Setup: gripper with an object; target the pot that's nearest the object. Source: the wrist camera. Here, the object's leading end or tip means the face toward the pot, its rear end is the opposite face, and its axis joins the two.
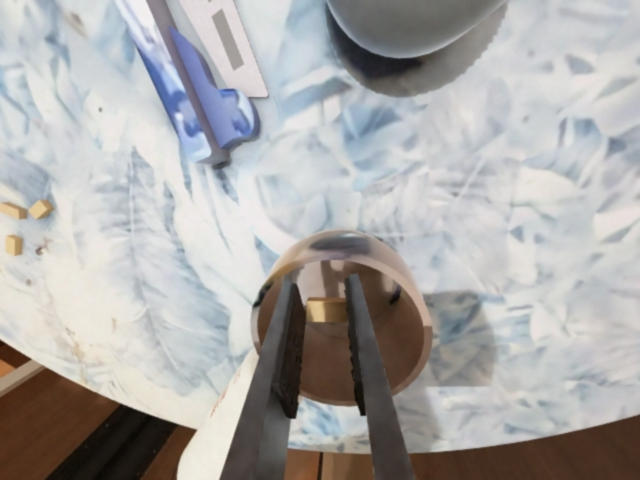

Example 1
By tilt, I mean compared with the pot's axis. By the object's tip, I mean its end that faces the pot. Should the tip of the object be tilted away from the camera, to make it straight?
No

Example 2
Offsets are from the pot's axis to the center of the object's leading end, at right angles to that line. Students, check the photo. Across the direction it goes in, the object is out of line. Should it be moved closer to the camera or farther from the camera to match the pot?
Farther

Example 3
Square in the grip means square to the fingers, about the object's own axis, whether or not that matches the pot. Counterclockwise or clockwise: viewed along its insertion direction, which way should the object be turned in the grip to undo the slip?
It should be turned counterclockwise in the grip.

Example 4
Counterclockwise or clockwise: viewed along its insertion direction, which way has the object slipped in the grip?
It has slipped clockwise in the grip.

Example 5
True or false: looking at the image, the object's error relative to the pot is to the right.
False
